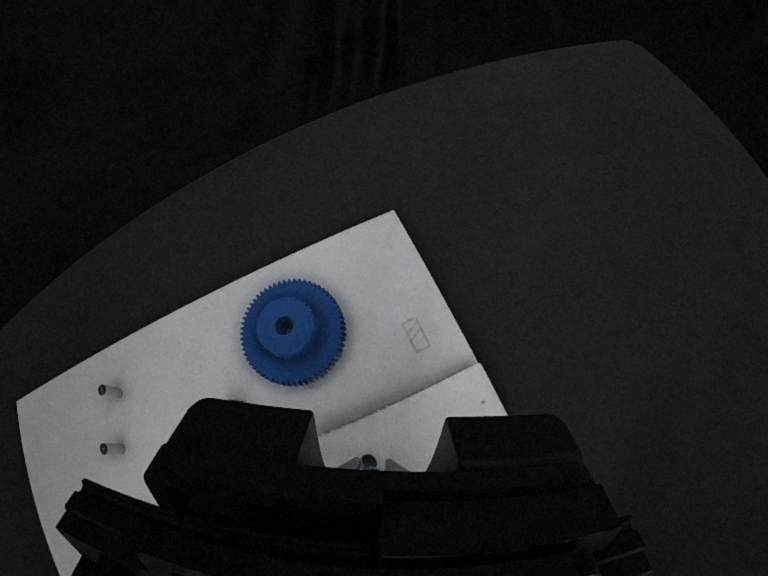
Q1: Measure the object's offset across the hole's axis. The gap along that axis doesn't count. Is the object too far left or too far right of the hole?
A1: right
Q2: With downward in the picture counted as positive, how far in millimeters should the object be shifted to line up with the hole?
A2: -4.9 mm
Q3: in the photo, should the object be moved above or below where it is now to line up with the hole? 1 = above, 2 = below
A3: 1
